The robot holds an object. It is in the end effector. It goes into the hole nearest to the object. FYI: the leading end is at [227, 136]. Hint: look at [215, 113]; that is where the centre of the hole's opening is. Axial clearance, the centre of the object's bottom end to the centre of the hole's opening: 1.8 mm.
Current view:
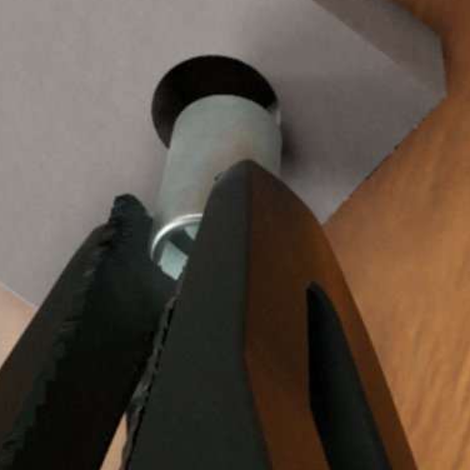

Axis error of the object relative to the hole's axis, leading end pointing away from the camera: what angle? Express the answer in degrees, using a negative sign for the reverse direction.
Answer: -9.6
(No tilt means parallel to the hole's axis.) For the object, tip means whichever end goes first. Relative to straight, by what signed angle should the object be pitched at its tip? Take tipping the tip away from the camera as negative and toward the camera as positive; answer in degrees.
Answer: -9.6°
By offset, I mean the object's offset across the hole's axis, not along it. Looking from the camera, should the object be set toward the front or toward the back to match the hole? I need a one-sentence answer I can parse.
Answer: It should be set toward the front.
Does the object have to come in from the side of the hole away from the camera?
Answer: Yes
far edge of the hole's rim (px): [203, 168]
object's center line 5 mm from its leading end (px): [223, 164]
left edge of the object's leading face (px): [174, 125]
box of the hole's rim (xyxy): [151, 55, 279, 170]
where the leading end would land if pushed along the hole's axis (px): [229, 128]
